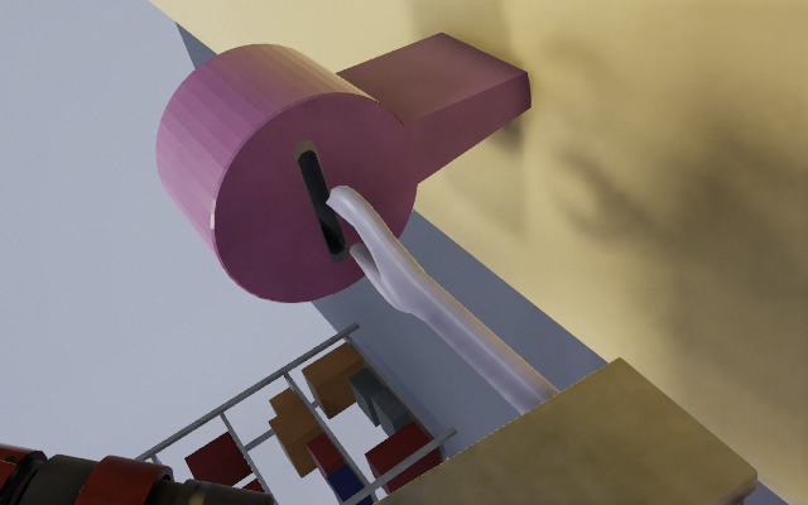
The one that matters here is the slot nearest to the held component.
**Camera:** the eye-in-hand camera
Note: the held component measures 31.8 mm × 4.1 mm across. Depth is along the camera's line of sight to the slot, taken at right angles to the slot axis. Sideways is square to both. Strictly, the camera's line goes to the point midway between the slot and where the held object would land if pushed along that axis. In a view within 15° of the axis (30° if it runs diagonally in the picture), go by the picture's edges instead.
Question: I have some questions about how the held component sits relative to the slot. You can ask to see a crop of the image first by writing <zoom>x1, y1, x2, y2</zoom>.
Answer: <zoom>170, 15, 660, 505</zoom>
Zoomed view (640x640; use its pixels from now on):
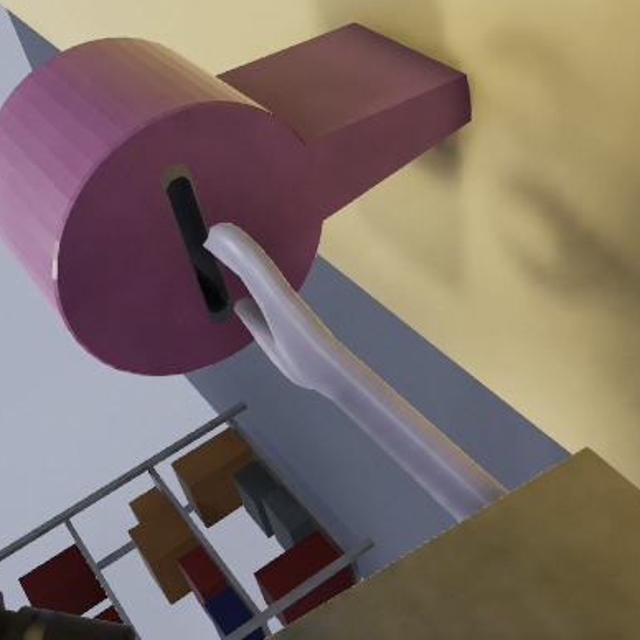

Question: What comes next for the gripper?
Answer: Swing the held component's tail end 5° further from the camera, pivoting on its leading end. Roll it 4° clockwise, as seen from its tail end. Shift the held component 0.0044 m further from the camera. Then push it straight in.
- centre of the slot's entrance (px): (199, 248)
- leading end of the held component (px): (224, 268)
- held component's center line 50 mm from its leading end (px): (377, 411)
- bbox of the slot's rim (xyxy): [167, 177, 228, 312]
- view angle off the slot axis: 39°
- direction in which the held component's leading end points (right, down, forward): [-0.49, -0.43, 0.76]
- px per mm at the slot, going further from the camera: 4.1
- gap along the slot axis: 0.0146 m
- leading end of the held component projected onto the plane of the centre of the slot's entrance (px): (187, 234)
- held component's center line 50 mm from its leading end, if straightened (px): (392, 422)
